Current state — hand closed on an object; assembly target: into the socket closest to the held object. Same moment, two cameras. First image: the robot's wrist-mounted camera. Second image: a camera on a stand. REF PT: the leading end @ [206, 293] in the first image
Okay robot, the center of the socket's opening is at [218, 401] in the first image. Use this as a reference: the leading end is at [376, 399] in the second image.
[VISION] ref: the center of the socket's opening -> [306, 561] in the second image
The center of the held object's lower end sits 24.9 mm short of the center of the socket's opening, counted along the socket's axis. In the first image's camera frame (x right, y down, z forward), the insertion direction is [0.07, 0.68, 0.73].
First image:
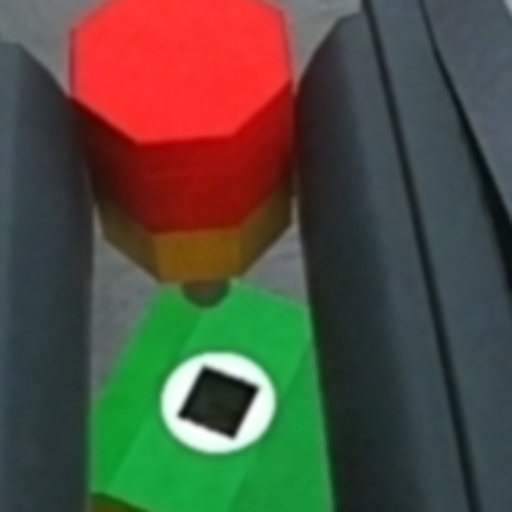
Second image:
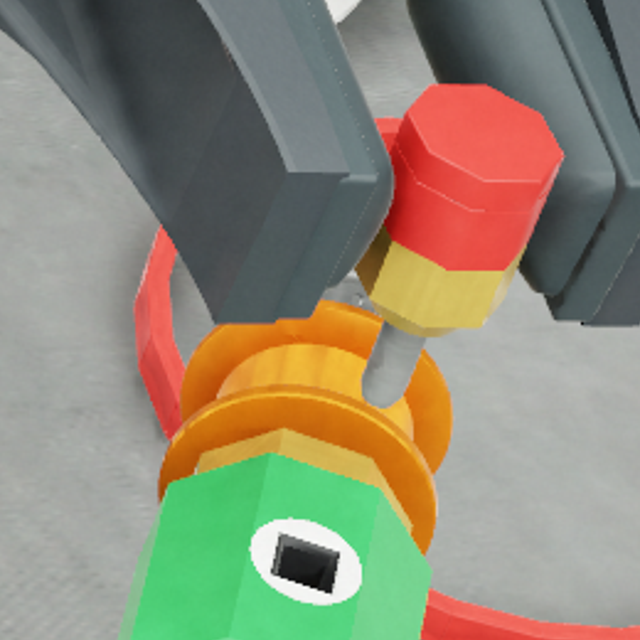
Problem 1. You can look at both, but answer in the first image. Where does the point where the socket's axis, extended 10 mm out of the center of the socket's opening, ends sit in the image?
[215, 359]

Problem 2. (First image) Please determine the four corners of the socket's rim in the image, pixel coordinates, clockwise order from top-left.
[204, 368], [256, 388], [232, 435], [179, 414]

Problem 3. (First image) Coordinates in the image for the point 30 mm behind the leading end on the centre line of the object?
[185, 109]

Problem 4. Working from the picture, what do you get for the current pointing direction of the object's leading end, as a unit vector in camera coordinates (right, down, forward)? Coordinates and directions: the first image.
[0.08, 0.63, 0.77]

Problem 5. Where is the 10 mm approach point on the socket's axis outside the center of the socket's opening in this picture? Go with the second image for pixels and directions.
[333, 499]

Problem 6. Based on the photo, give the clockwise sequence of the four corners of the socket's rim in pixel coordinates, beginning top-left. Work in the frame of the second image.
[282, 532], [338, 551], [329, 591], [273, 571]

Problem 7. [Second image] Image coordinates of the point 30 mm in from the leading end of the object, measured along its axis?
[464, 184]

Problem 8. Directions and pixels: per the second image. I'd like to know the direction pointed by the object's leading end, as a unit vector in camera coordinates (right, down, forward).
[-0.27, 0.71, 0.65]

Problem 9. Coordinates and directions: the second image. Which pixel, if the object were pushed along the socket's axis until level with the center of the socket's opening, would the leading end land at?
[306, 556]

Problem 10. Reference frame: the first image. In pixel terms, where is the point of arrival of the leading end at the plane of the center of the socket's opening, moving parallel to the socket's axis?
[216, 407]

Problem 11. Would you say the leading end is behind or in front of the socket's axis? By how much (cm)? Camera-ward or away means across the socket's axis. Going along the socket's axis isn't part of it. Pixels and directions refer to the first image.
In front, 0.1 cm

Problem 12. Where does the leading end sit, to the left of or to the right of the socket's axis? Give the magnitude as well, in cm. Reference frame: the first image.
0.0 cm

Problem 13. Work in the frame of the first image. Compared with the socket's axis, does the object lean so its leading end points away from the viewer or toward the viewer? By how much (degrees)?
Away, 4 deg

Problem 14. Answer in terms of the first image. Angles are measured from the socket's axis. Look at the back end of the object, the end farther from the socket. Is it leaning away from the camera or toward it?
Toward it

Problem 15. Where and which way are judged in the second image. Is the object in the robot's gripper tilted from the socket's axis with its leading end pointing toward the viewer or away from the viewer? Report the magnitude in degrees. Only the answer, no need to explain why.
Toward, 4 deg
